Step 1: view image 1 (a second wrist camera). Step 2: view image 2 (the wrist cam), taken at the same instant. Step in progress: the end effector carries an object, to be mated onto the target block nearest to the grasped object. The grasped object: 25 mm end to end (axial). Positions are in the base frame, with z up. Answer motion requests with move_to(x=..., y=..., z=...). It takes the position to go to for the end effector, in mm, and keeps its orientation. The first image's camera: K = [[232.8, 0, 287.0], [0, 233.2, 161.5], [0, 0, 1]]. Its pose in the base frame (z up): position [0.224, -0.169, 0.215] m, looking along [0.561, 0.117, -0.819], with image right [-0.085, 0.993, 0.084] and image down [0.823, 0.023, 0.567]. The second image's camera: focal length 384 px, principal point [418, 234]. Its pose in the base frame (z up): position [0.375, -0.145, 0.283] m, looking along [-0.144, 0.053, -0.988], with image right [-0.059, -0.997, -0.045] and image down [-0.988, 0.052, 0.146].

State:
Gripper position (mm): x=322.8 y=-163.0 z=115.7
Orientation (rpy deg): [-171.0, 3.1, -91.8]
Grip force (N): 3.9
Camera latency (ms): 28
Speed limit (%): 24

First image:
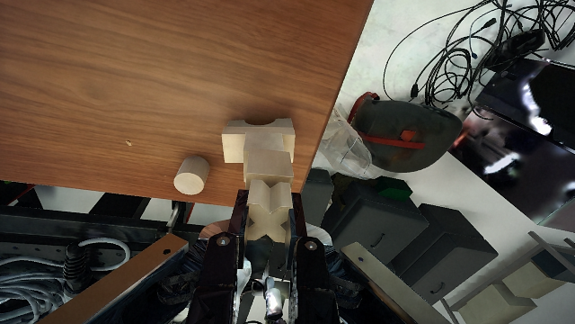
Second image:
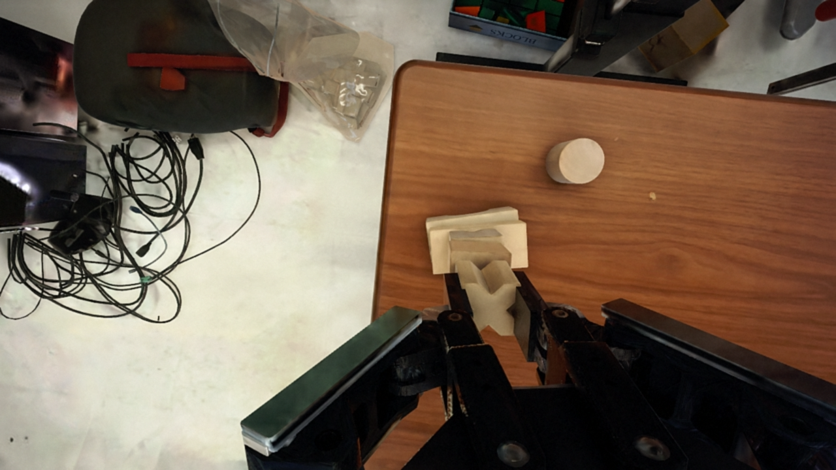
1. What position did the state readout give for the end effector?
x=322.8 y=-163.0 z=115.7
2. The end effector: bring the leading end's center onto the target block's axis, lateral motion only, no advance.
move_to(x=322.9, y=-163.5, z=115.7)
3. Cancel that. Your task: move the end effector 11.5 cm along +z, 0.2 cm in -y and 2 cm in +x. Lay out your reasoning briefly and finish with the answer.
Now at x=322.8 y=-163.0 z=115.7
Move by x=20.0 y=-2.0 z=115.0
x: 322.8 + 20.0 = 342.8
y: -163.0 - 2.0 = -165.0
z: 115.7 + 115.0 = 230.7
Final answer: move_to(x=342.8, y=-165.0, z=230.7)
